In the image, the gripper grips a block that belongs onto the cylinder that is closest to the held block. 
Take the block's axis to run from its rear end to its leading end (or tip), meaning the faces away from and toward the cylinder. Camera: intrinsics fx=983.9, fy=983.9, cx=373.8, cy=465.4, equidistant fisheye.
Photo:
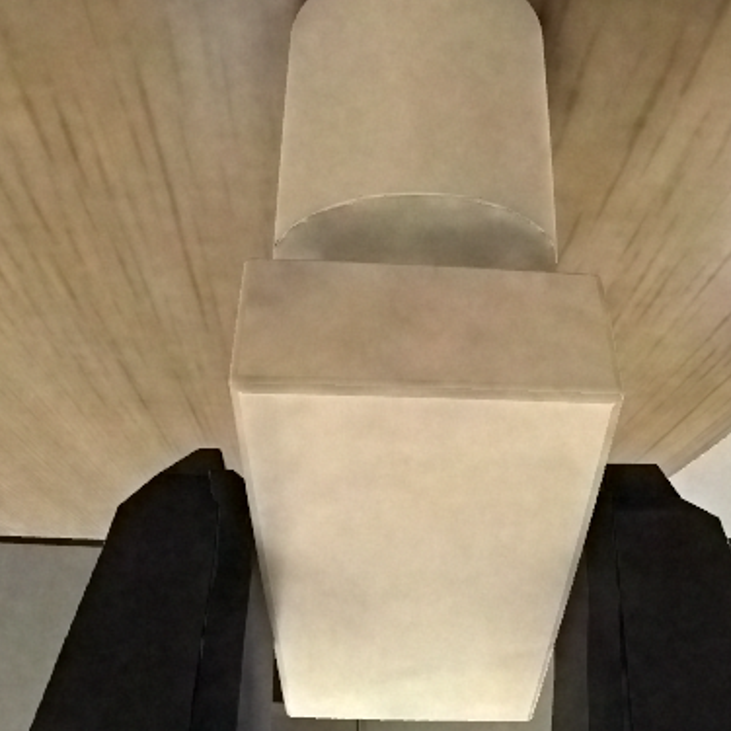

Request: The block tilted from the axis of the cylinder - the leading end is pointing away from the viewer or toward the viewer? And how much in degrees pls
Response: away, 23°
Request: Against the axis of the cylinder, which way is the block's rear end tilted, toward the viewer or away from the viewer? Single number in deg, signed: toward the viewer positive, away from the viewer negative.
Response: 23
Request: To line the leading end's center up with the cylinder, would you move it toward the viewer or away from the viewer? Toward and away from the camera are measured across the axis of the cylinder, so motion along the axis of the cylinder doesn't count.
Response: toward
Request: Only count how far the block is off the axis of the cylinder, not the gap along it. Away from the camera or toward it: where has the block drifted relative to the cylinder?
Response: Away from it
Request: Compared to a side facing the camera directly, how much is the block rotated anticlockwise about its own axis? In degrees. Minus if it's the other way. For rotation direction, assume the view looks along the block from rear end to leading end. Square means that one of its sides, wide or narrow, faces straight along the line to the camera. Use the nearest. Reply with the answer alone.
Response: -1
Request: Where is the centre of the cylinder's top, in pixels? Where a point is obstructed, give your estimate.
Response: (414,268)
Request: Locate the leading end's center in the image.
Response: (417,482)
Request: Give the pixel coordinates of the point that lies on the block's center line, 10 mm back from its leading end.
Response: (416,561)
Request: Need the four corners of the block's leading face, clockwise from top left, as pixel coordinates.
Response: (244,258), (606,265), (525,624), (296,619)
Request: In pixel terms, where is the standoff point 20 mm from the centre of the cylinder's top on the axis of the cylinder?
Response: (414,456)
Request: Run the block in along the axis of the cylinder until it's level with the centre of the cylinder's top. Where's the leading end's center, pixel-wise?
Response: (417,307)
